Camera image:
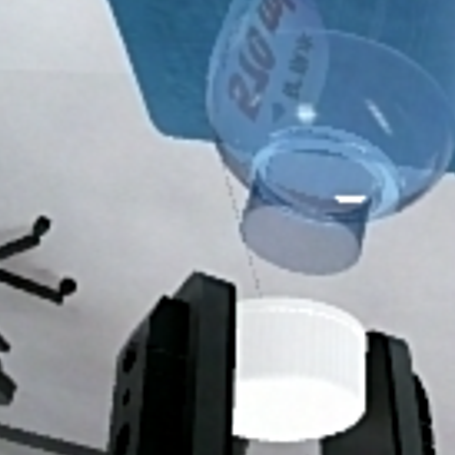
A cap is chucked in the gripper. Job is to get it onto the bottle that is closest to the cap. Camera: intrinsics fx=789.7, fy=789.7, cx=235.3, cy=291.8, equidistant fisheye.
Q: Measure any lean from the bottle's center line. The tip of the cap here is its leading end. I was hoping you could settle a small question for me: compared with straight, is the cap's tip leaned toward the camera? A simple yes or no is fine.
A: No

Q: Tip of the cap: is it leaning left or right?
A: Left.

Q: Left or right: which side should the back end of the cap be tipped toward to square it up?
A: Left

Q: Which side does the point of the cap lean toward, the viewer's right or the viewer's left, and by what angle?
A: The viewer's left, 12°
